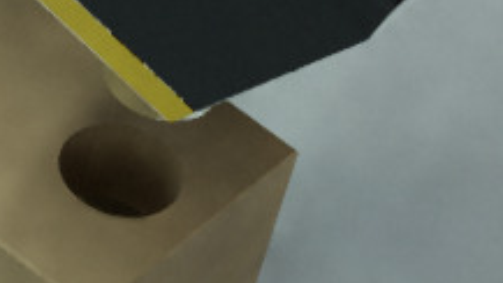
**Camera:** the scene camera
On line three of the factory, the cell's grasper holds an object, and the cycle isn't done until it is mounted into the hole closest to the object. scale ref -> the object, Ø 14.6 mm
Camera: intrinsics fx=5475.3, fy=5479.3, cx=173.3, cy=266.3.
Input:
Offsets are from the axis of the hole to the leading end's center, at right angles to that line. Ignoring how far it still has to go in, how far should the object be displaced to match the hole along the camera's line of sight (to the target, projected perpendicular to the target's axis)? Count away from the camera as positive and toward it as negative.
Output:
-7.6 mm
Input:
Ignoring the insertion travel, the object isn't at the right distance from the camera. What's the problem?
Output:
It's too far from the camera.
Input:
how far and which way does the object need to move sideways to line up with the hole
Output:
1.6 mm left
